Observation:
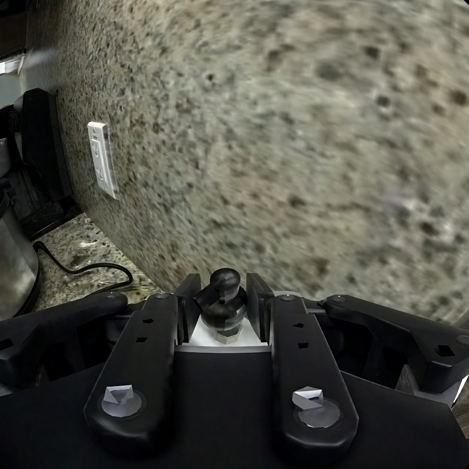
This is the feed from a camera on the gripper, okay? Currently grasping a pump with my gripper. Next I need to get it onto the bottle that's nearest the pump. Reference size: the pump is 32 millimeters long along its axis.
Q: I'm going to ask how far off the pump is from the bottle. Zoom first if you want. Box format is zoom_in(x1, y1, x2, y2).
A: zoom_in(170, 250, 290, 370)
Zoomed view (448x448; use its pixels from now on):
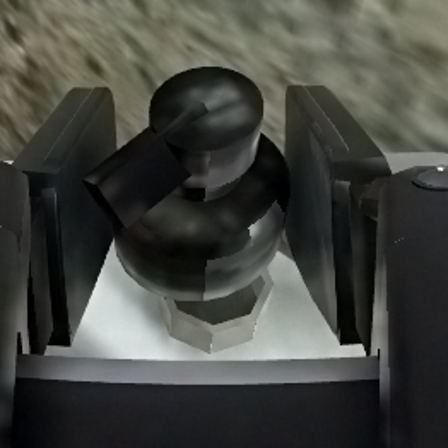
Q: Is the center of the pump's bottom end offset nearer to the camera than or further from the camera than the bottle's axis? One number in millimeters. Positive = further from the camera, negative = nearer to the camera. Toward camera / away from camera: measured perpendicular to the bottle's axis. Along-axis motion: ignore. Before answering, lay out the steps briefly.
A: Leading end at [198, 231], bottle at [215, 280]
Gap along the axis ≈ 19.1 mm
Pushed straight on, it lands at [192, 288]
Its miss has a component of 10.5 px nearer to the camera
Scale that way ≈ 5.15 px/mm
Offset = 10.5 / 5.15 = 2.0 mm
Answer: -2.0
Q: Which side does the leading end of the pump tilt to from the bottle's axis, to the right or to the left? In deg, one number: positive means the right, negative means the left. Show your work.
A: Leading end at [198, 231]
30 mm back along its center line: [206, 107]
If it were straight, that would be at [210, 106]
The difference has a component of 4.4 px to the left
At about 8.18 px/mm, that's 4.4 / 8.18 = 0.5 mm
Its rear end leans asin(0.5 / 30) = 1° that way, so its leading end points to the right
Answer: 1
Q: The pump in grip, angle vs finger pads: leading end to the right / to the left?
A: left
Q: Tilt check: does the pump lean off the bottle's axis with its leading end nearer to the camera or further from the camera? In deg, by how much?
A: 0°
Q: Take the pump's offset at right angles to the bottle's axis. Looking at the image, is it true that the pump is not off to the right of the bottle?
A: Yes
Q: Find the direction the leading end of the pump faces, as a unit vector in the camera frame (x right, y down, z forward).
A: [-0.07, 0.77, 0.64]
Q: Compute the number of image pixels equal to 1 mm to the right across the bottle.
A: 5.9
